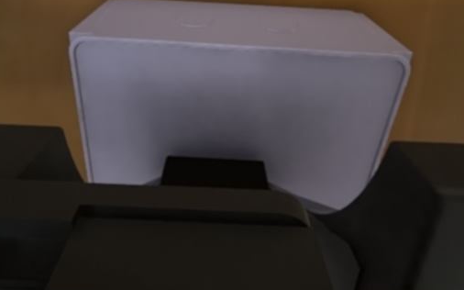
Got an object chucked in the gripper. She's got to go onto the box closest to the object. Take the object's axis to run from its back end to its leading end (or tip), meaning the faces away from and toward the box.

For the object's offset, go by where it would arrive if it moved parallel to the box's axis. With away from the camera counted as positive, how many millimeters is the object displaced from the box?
6.0 mm
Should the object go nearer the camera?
Yes
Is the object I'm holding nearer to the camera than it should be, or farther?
It's farther than it should be.
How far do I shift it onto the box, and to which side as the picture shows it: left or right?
7.2 mm to the right
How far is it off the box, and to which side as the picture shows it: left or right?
7.2 mm to the left
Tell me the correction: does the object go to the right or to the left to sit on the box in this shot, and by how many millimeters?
To the right, 7.2 millimeters
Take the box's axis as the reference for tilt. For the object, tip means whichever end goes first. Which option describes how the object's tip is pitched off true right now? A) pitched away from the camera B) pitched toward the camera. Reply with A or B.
A
